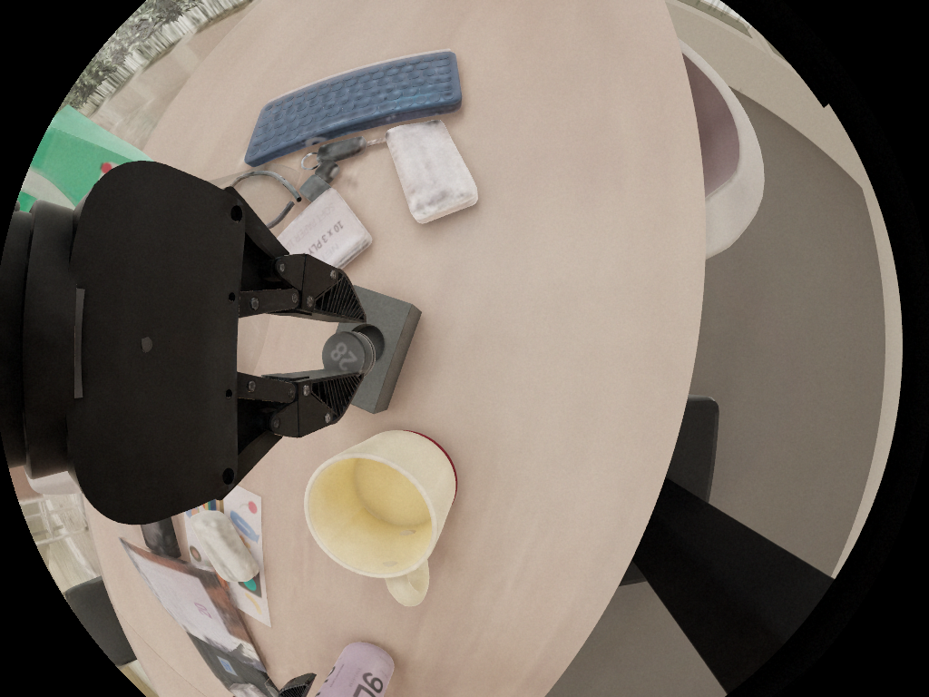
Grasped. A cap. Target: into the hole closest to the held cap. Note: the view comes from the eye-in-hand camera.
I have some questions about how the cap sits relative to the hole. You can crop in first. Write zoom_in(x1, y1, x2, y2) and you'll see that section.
zoom_in(330, 290, 450, 410)
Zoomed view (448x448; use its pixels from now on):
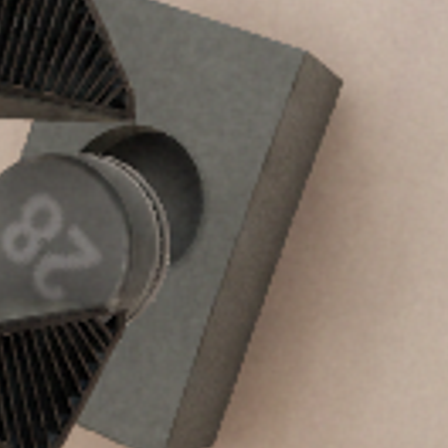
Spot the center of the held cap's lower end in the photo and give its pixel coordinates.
(88, 244)
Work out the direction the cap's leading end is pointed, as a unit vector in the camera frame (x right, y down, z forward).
[0.07, 0.00, 1.00]
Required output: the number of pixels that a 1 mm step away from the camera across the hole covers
4.4
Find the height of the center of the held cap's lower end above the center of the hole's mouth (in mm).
42.0 mm
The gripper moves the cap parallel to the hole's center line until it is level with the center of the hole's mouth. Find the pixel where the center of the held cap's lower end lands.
(172, 255)
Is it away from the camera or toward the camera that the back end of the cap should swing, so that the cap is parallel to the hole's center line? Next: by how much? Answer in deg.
away, 2°
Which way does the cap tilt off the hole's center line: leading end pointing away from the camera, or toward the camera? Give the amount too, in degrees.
away, 2°
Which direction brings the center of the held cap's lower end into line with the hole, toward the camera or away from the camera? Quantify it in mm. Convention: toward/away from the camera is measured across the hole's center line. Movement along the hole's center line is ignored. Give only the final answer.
away, 11.5 mm
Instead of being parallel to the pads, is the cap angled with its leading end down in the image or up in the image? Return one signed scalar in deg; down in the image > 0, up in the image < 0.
0
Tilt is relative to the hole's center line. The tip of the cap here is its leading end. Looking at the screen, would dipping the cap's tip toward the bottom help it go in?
Yes
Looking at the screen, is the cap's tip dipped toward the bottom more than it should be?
No
